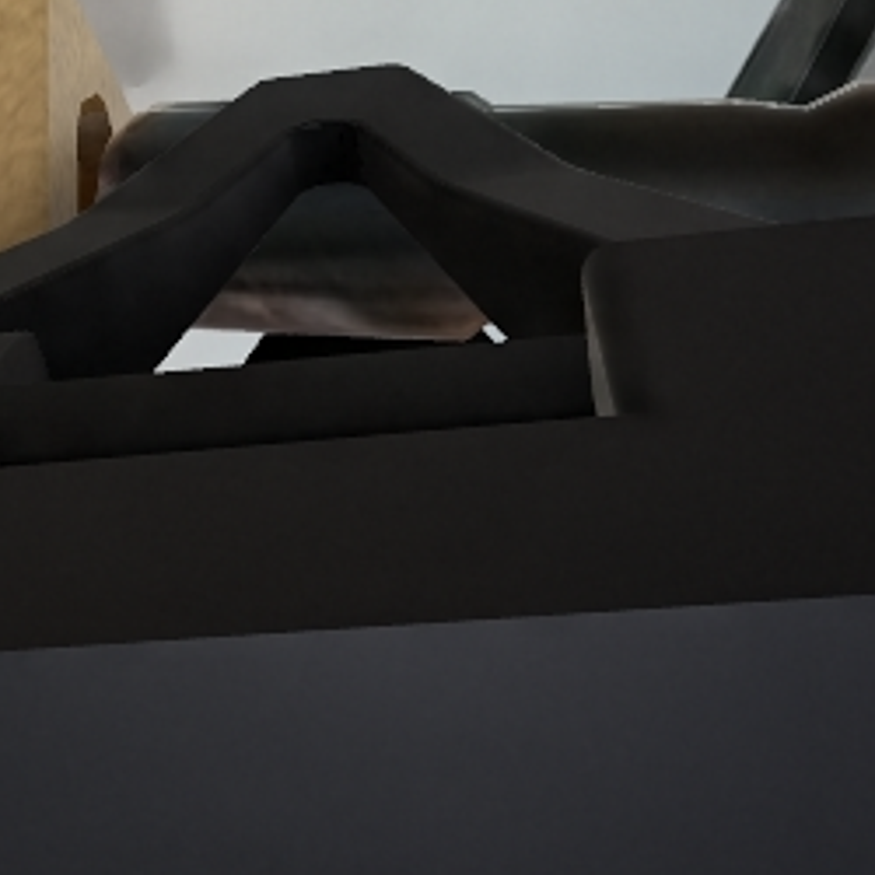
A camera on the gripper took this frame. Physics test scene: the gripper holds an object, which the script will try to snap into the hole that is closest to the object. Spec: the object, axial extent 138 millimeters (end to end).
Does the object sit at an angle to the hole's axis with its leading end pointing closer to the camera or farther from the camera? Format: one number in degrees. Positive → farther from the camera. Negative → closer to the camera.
11
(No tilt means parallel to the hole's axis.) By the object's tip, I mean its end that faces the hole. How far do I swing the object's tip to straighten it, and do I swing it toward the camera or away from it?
11°, toward the camera
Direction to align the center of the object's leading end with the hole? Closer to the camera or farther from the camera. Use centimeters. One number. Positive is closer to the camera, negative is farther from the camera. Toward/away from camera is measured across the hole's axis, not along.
-0.4
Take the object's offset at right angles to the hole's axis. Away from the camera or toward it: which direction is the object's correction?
Away from the camera.
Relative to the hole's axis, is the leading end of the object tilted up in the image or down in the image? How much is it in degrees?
6° up
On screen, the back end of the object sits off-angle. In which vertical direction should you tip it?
Up
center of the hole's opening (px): (105, 218)
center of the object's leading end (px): (119, 211)
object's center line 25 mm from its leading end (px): (375, 210)
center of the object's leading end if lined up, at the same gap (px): (128, 215)
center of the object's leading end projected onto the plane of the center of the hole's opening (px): (96, 214)
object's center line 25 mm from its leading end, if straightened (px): (379, 178)
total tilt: 13°
